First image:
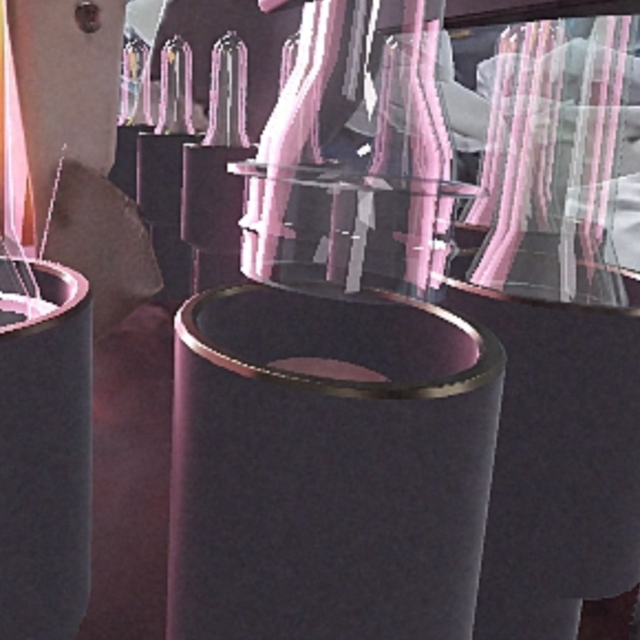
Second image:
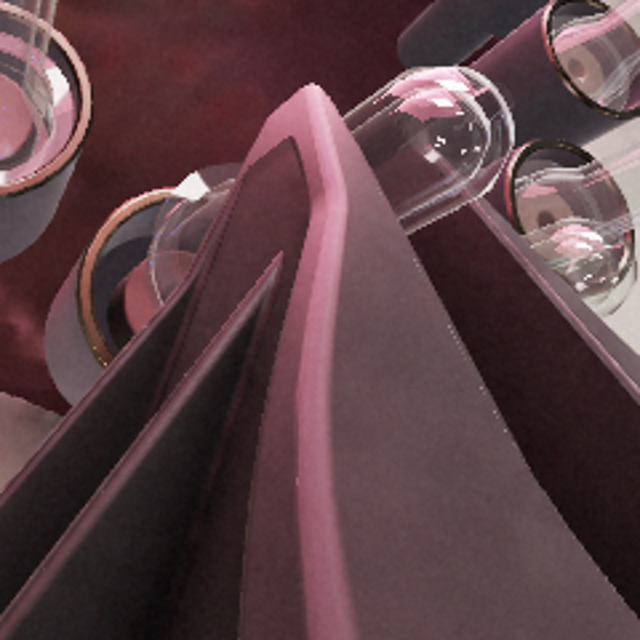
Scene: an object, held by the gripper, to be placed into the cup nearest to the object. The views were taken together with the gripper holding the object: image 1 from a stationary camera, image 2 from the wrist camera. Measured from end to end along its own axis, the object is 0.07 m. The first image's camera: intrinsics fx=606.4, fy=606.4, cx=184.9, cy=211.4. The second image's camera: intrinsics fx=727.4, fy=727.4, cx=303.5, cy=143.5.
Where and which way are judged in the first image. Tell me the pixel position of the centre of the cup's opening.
[331, 320]

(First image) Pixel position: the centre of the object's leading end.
[339, 280]

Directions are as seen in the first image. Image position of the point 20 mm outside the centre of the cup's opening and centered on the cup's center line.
[343, 160]

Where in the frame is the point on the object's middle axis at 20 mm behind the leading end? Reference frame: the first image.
[357, 123]

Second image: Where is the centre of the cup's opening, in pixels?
[192, 290]

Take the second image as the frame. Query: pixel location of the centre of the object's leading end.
[214, 276]

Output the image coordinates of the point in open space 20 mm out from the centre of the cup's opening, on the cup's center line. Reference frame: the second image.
[230, 261]

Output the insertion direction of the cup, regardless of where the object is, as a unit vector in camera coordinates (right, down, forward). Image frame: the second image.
[-0.42, 0.39, 0.82]

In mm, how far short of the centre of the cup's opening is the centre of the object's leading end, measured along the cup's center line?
4.4 mm

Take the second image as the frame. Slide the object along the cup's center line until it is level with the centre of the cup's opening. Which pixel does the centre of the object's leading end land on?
[206, 282]

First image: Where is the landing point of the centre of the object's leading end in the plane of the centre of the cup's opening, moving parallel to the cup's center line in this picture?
[336, 313]

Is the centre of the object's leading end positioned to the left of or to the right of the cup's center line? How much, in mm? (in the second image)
2.6 mm right

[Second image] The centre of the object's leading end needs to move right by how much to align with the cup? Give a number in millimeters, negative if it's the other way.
-2.6

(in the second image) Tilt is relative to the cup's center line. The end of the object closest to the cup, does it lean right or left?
It leans left.

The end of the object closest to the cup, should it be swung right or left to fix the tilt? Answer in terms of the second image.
It should be swung right.

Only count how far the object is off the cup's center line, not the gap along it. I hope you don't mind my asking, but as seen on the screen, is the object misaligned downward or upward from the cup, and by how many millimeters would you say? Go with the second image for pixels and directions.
Upward, 1.6 mm

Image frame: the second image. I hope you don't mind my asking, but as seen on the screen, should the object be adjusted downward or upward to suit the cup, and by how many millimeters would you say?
Downward, 1.6 mm

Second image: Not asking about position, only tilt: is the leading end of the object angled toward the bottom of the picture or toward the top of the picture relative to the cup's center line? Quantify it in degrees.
1.4° down
